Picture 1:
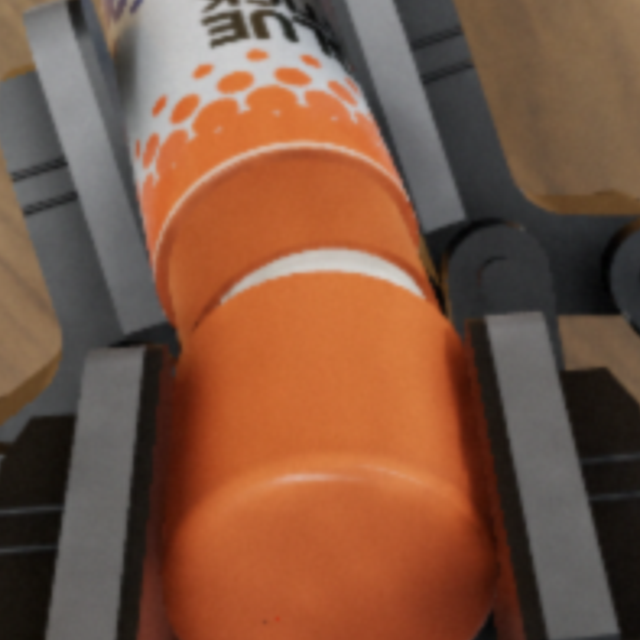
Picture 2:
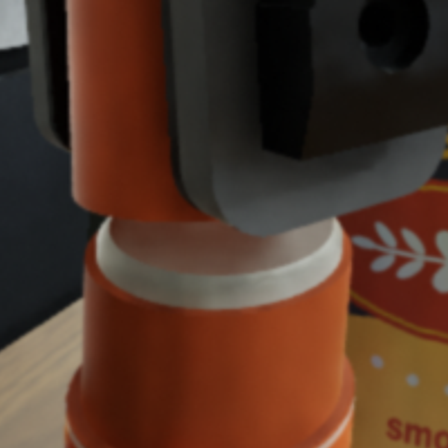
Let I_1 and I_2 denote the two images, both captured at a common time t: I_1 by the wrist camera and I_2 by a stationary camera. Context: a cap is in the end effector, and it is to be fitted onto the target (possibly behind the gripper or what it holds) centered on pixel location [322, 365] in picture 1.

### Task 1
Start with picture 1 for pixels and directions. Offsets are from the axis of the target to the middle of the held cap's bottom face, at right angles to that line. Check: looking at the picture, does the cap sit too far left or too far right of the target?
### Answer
Too far left

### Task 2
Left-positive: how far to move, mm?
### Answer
-0.7 mm

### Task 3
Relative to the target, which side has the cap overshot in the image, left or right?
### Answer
Left

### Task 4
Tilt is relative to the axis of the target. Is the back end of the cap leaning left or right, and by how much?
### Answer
Left, 10.2°

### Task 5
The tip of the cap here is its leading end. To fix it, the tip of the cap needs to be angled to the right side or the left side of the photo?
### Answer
It needs to be angled to the left side.
